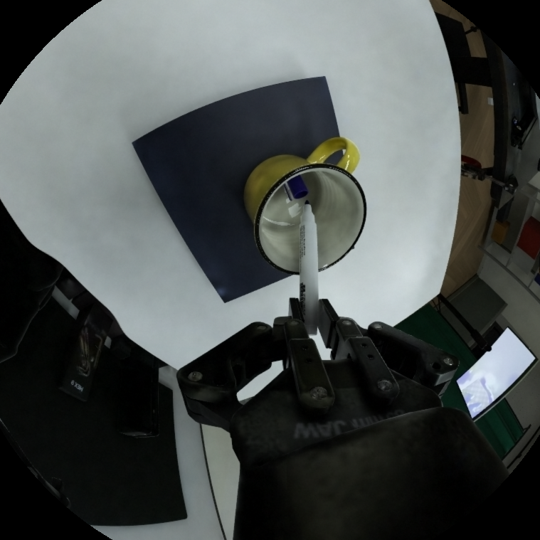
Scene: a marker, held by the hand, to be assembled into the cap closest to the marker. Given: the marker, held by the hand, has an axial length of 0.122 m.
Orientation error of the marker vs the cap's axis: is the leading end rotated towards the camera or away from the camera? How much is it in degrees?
away, 19 degrees
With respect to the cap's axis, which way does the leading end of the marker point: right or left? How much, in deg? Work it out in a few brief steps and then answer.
Leading end at [306, 200]
50 mm back along its center line: [308, 247]
If it were straight, that would be at [327, 248]
The difference has a component of 16.8 px left
At about 1.15 px/mm, that's 16.8 / 1.15 = 14.6 mm
Its rear end leans asin(14.6 / 50) = 17° that way, so its leading end points right
Answer: right, 17 degrees
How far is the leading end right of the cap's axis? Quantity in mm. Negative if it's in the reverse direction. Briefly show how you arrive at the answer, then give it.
Leading end at [306, 200], cap at [301, 194]
Gap along the axis ≈ 5.6 mm
Pushed straight in, it lands at [304, 195]
Its miss has a component of 2.8 px right
Scale that way ≈ 1.05 px/mm
Offset = 2.8 / 1.05 = 2.7 mm
Answer: 2.7
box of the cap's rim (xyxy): [294, 190, 307, 198]
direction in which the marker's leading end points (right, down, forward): [0.05, -0.93, 0.37]
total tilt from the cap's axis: 26 degrees
